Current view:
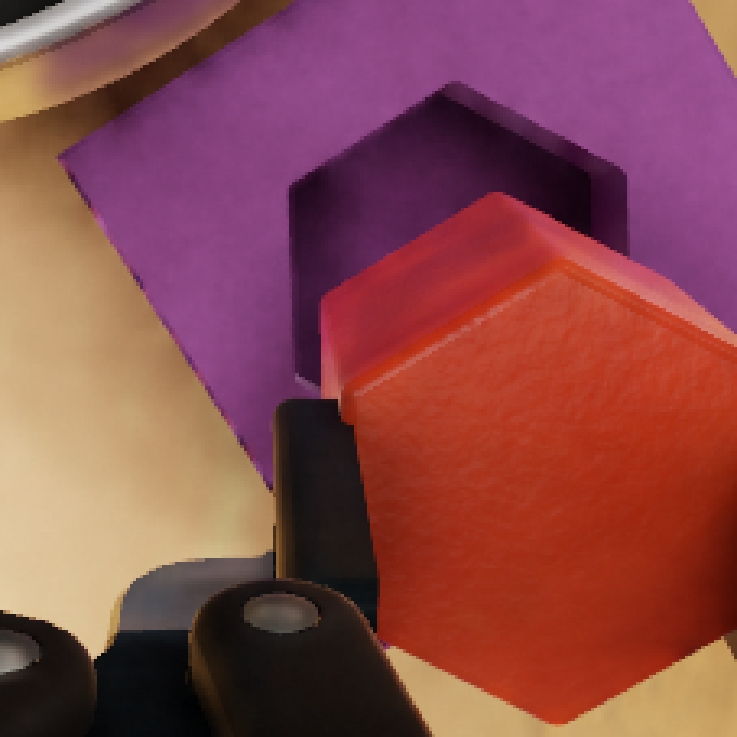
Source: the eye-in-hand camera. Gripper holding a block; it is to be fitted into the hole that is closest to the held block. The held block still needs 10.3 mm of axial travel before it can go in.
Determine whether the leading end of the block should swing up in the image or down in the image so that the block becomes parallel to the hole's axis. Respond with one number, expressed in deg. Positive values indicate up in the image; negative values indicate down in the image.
-9

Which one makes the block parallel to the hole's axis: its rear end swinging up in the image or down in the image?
up

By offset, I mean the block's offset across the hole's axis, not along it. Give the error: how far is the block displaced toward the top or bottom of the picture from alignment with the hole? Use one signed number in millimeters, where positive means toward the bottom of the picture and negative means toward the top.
+11.1 mm

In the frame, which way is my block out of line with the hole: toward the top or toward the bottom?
bottom

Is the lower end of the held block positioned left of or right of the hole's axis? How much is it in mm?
2.2 mm right

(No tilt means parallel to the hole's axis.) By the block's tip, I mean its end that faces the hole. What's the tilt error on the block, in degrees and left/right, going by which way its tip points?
2° right

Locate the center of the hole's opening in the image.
(460, 277)

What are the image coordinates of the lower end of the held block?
(495, 386)

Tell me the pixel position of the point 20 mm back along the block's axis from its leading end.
(524, 438)

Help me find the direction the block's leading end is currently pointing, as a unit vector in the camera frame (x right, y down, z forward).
[0.03, -0.25, 0.97]

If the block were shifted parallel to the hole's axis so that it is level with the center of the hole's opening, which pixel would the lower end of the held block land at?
(478, 376)
